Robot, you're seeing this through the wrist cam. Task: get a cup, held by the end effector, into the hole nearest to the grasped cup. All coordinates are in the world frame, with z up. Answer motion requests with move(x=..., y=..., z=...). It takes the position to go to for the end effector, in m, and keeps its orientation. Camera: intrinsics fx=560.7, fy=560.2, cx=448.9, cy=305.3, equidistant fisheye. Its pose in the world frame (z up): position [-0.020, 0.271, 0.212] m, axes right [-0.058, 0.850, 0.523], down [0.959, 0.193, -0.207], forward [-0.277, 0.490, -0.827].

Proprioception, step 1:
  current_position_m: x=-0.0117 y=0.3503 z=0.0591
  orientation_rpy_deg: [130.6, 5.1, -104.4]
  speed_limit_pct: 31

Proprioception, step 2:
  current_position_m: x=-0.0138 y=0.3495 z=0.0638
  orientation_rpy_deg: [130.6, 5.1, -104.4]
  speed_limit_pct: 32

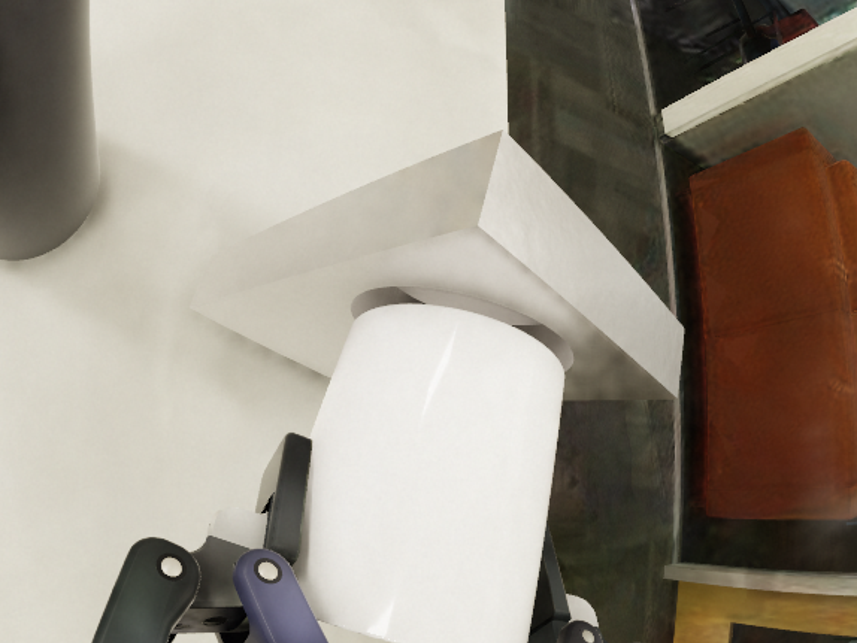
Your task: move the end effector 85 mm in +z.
move(x=-0.0138, y=0.3495, z=0.1488)
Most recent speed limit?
32%
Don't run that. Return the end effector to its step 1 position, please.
move(x=-0.0117, y=0.3503, z=0.0591)
